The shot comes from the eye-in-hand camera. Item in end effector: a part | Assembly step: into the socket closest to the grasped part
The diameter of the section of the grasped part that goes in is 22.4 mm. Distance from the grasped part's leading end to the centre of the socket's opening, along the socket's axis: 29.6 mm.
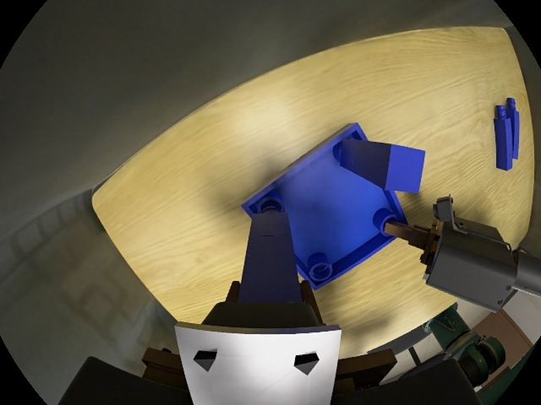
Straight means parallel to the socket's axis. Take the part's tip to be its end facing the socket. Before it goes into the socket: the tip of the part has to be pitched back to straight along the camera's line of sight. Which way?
Away from the lens

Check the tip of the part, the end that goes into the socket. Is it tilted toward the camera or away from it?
Toward the camera

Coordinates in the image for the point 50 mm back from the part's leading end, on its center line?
(271, 244)

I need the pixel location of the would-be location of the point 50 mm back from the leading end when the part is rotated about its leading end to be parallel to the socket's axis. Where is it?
(270, 240)

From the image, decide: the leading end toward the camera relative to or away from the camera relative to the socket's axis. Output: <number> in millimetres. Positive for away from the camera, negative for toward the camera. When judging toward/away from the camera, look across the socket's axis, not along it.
-5.3

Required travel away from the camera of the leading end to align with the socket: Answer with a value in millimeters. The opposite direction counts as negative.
5.3

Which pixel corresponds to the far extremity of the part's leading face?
(270, 224)

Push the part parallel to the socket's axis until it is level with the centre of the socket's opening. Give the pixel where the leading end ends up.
(271, 205)

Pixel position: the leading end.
(271, 215)

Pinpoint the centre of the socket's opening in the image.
(271, 210)

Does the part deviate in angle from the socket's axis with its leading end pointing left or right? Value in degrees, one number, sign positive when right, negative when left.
-1.1
